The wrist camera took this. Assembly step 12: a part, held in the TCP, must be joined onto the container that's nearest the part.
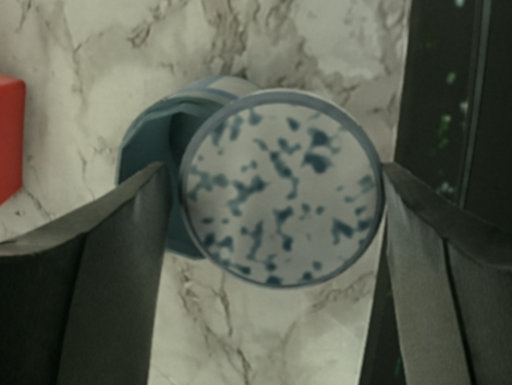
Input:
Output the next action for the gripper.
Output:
Swing the part's tail end 5° left and 5° down in the image, pivoting on its leading end. Shift the part 35.1 mm left and 4.0 mm down in the image. Then slide it straight on.
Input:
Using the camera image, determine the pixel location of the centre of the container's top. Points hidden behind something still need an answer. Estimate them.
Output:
(186, 188)
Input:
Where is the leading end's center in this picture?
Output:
(282, 188)
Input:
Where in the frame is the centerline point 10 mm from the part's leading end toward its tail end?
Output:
(280, 198)
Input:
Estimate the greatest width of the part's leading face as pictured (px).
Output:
198 px
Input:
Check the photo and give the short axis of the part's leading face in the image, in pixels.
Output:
188 px
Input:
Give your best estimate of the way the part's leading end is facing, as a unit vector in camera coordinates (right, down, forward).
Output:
[-0.03, -0.14, 0.99]
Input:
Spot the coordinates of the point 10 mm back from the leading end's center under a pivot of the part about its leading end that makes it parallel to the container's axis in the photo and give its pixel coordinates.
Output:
(277, 201)
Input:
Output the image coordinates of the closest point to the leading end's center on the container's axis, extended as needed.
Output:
(181, 195)
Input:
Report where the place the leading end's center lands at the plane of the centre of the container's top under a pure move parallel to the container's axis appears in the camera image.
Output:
(285, 182)
